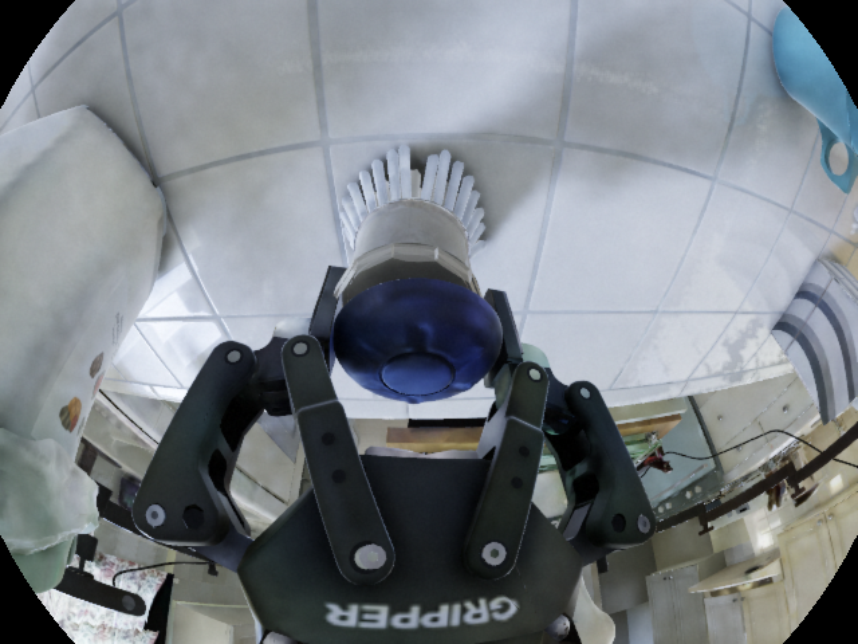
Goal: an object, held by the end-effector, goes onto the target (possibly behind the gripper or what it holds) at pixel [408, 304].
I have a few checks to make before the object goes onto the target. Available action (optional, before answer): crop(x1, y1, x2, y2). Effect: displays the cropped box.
crop(330, 150, 620, 440)
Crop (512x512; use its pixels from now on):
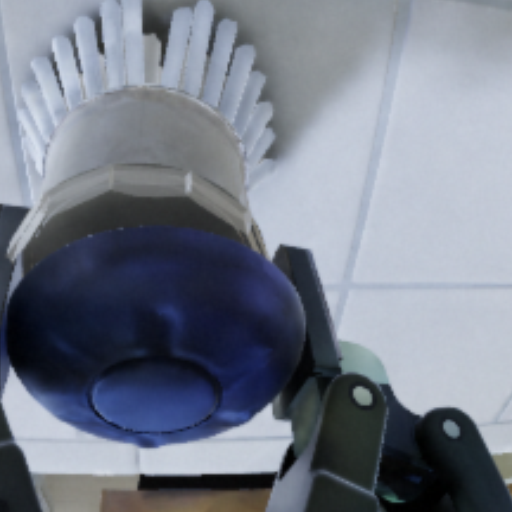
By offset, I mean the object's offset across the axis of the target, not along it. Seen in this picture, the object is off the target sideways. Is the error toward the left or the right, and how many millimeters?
Toward the right, 4 mm
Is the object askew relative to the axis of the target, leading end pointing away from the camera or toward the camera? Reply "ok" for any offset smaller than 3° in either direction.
ok
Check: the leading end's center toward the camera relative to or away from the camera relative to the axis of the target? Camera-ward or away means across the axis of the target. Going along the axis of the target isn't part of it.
away
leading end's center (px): [154, 341]
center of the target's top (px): [139, 272]
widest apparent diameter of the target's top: 254 px
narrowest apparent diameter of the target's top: 189 px
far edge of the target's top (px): [137, 355]
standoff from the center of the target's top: 12 mm
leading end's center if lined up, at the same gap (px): [137, 314]
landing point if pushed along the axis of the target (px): [155, 299]
